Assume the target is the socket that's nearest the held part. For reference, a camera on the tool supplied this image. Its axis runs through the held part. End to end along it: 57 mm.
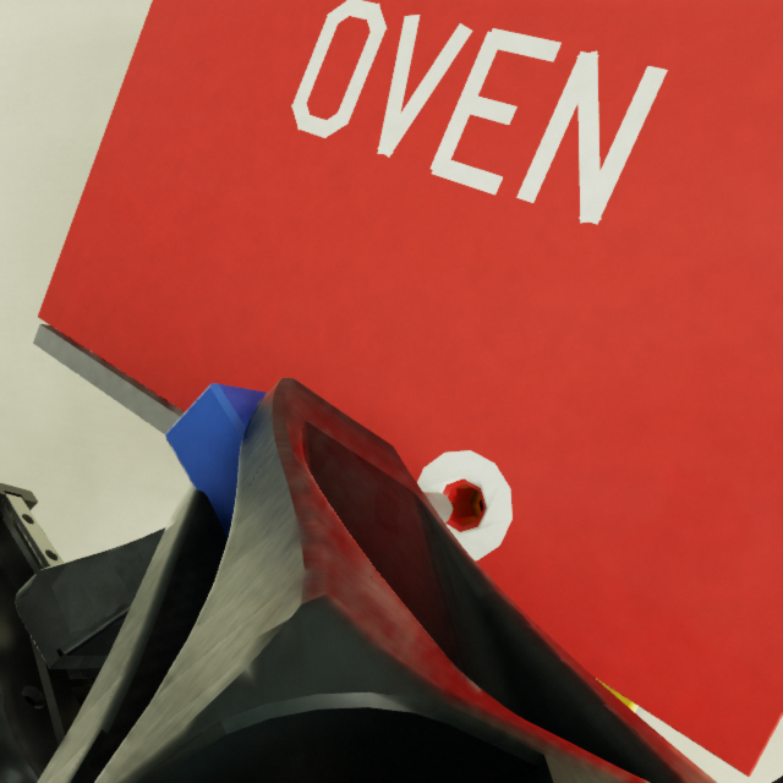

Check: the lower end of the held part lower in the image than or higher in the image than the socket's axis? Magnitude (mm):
lower, 0.4 mm
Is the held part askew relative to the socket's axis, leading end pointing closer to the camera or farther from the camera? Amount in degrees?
farther, 1°
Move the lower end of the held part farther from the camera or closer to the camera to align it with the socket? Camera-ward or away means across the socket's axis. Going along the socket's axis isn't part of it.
closer
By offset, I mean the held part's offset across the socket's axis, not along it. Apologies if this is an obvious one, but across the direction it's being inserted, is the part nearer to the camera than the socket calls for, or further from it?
further
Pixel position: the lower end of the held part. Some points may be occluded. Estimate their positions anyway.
[448, 508]
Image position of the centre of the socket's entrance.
[460, 505]
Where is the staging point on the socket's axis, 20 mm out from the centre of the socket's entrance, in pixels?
[408, 509]
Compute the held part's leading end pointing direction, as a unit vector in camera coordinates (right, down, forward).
[0.48, 0.11, 0.87]
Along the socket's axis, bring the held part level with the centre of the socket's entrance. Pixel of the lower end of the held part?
[452, 508]
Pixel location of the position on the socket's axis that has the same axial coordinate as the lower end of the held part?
[455, 505]
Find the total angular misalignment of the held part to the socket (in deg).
2°
